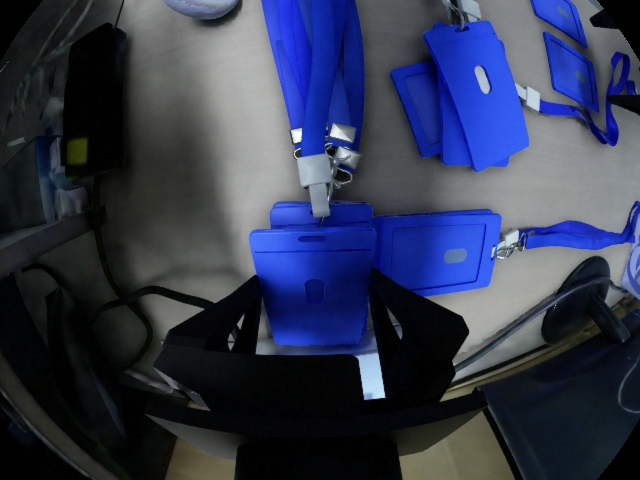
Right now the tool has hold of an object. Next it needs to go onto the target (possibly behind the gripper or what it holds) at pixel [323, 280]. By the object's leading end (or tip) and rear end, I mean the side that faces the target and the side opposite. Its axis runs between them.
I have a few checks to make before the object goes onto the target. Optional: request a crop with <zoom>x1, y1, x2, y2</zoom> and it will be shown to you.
<zoom>160, 140, 450, 430</zoom>
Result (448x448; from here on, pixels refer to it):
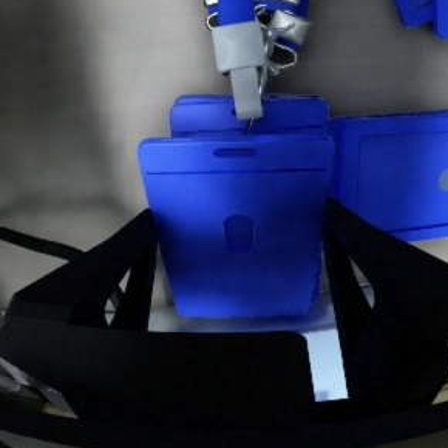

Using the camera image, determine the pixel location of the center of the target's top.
(252, 217)

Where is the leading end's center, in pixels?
(239, 243)

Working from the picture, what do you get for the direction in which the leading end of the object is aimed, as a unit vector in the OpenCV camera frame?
[-0.01, -0.58, 0.82]

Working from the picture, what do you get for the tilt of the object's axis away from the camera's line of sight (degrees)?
48°

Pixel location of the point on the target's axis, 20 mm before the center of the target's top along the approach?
(254, 238)

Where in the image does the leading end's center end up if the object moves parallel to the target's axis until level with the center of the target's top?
(239, 222)

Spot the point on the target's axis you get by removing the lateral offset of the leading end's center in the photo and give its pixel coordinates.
(254, 237)

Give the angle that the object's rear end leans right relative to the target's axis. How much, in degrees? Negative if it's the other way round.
-1

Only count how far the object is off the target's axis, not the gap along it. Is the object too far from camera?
Yes

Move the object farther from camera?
No

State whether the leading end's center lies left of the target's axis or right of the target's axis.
left

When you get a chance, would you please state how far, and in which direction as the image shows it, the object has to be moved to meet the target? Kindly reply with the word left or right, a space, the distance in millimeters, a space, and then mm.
right 6.4 mm

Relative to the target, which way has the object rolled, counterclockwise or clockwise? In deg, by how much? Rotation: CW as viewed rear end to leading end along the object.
clockwise, 1°

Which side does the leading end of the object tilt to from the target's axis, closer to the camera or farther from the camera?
closer

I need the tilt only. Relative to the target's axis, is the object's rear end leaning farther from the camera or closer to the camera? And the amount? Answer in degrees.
farther, 17°

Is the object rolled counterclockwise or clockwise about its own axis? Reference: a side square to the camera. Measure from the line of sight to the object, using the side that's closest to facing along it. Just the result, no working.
counterclockwise
